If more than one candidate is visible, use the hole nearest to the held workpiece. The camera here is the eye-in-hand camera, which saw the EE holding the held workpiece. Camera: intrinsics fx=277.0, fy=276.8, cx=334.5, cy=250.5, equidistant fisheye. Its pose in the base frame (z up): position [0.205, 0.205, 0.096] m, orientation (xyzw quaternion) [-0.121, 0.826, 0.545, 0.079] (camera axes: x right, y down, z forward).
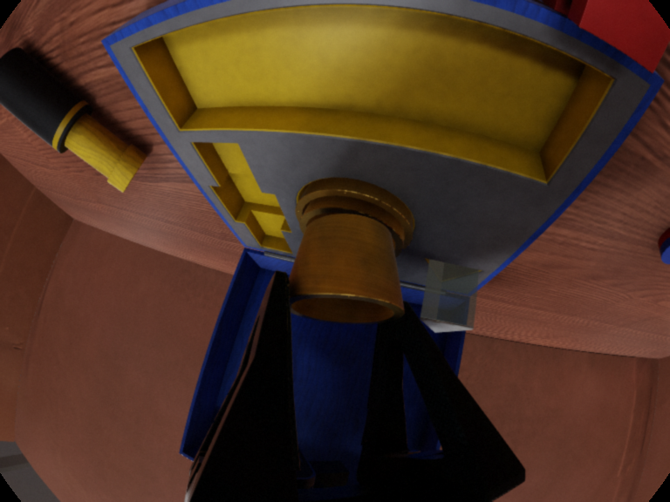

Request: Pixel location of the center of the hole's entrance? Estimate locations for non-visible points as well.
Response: (350, 239)

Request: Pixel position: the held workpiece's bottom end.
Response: (348, 237)

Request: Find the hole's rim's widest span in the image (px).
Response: 91 px

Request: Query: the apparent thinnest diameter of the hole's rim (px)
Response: 41 px

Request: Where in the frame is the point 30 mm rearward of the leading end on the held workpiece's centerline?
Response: (342, 312)

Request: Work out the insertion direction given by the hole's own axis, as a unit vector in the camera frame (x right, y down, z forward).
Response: [0.26, -0.88, 0.39]

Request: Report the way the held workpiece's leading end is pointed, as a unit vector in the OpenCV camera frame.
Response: [0.09, -0.90, 0.43]

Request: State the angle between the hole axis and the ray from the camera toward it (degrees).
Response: 64°

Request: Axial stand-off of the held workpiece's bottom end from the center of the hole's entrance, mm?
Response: 9 mm

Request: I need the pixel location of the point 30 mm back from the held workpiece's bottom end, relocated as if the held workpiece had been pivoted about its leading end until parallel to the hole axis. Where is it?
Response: (327, 310)

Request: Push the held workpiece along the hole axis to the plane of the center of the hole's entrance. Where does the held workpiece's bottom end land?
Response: (353, 217)

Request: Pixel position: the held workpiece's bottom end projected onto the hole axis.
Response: (345, 256)

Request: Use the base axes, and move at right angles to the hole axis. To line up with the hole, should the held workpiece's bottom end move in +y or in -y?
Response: +y

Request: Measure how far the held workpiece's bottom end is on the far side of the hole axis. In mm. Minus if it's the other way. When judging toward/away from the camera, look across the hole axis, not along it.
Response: -20

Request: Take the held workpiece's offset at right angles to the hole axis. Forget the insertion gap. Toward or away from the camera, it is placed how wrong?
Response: Too much toward the camera

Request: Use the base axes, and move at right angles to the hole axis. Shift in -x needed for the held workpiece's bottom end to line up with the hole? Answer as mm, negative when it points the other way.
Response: 2

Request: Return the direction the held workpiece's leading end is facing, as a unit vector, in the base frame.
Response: [0.17, 0.05, -0.98]

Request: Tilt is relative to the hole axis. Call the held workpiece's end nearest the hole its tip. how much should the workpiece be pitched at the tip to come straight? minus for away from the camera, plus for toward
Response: +3°

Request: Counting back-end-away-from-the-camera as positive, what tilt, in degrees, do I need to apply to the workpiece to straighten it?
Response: 3 degrees

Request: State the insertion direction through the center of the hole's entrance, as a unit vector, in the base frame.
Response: [0.00, 0.00, -1.00]

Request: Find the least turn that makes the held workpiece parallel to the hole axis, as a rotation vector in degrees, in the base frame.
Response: [-3, 10, 0]

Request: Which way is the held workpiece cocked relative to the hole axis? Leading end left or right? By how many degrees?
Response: left, 10°

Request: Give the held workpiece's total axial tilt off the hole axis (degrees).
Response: 10°
